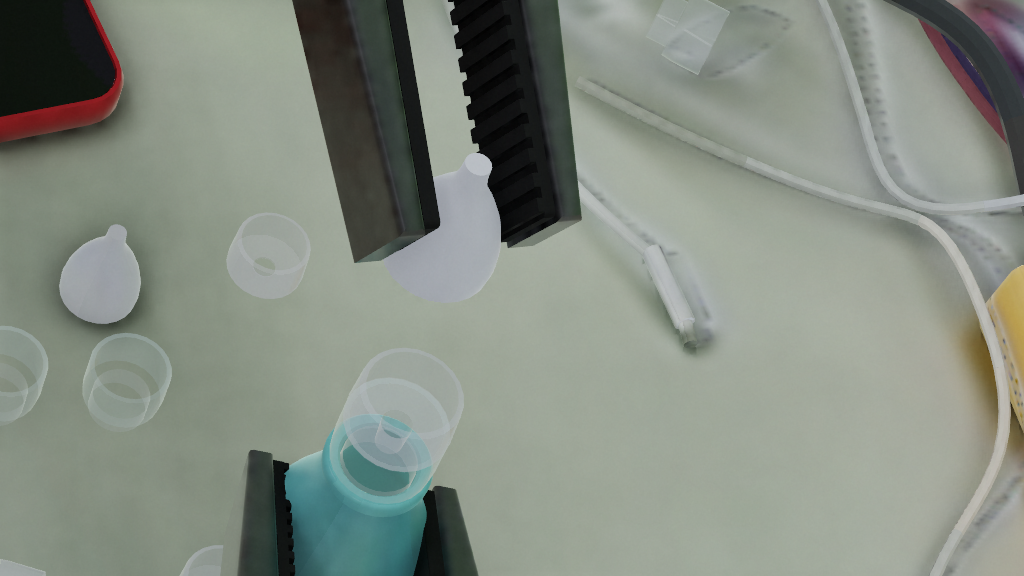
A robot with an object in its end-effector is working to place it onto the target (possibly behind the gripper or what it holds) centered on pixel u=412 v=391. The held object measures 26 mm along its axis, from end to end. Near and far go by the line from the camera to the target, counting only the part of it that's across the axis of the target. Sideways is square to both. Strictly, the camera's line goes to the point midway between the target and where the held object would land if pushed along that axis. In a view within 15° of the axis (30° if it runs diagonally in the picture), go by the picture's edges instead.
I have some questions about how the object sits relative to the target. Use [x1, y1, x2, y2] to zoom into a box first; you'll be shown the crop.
[200, 130, 580, 510]
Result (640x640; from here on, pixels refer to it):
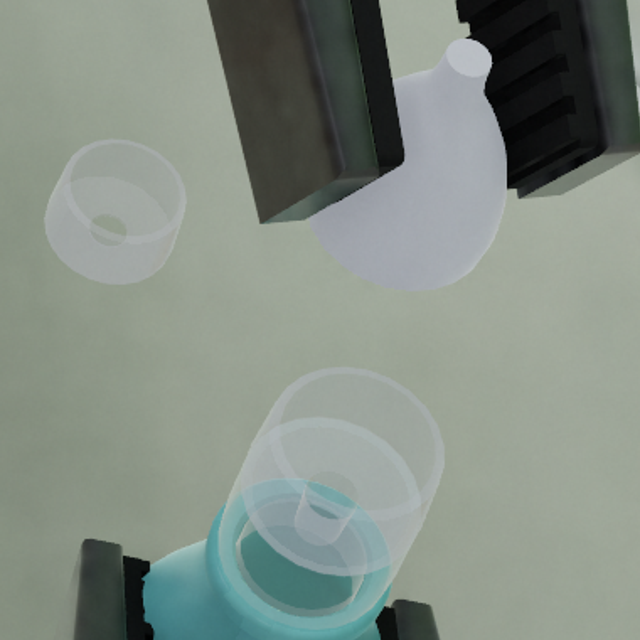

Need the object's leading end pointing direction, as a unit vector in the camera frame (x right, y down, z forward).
[-0.28, 0.56, 0.78]

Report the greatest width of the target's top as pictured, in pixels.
182 px

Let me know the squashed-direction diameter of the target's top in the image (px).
146 px

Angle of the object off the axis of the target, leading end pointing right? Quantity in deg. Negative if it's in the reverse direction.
1

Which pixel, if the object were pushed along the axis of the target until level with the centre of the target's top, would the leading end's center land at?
(312, 386)

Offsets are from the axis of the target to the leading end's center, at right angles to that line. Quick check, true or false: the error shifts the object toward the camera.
False

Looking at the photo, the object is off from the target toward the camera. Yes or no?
No

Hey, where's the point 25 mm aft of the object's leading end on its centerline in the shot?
(465, 64)

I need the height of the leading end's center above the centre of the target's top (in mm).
33 mm

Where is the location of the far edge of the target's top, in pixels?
(390, 375)

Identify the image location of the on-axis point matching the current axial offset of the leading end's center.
(445, 268)

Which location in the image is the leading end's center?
(397, 211)

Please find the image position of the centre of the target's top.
(358, 441)
